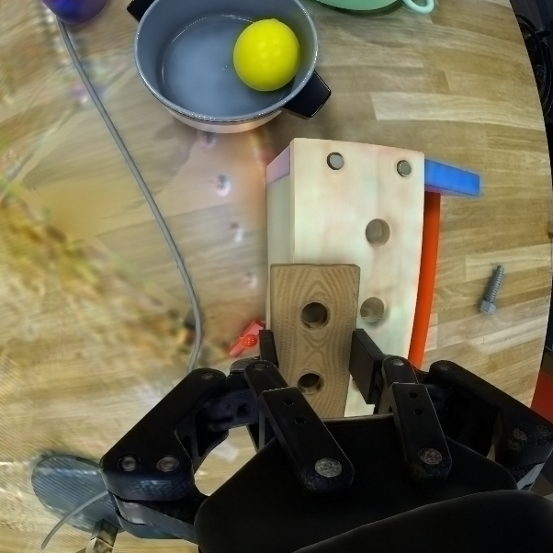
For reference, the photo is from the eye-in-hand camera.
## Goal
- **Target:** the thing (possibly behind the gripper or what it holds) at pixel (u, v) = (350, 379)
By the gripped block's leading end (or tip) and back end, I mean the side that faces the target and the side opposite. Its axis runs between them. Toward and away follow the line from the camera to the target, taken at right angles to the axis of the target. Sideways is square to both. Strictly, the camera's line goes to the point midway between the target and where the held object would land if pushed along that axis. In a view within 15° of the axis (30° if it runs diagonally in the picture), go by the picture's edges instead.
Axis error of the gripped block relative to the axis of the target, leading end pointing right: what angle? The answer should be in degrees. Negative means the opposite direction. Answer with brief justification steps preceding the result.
Leading end at (310, 348)
10 mm back along its center line: (313, 357)
If it were straight, that would be at (315, 356)
The difference has a component of 1.4 px left
At about 2.08 px/mm, that's 1.4 / 2.08 = 0.7 mm
Its back end leans asin(0.7 / 10) = 4° that way, so its leading end points right
So: 4
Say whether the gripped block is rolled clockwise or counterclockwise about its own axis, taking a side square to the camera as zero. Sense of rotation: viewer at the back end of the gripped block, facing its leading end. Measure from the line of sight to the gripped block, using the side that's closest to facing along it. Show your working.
Across its leading end, its midline runs from (269, 348) to (349, 347)
Square to the camera, that would run from (272, 362) to (348, 333)
So it's rolled about 22° clockwise
So: Clockwise
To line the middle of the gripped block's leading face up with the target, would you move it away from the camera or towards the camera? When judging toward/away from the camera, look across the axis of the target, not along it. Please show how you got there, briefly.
Leading end at (310, 348), target at (350, 379)
Gap along the axis ≈ 4.6 mm
Pushed straight on, it lands at (308, 344)
Its miss has a component of 51.8 px towards the camera
Scale that way ≈ 1.58 px/mm
Offset = 51.8 / 1.58 = 32.8 mm
So: Away
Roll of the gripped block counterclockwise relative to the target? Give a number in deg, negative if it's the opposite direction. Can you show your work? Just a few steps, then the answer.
Across its leading end, its midline runs from (269, 348) to (349, 347)
Matched to the target, that would run from (269, 348) to (349, 347)
So it's rolled about 0°
So: 0
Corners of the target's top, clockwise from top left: (292, 136), (425, 151), (367, 513), (277, 524)
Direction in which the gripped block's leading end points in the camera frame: [0.05, -0.34, 0.94]
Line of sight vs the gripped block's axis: 26 degrees
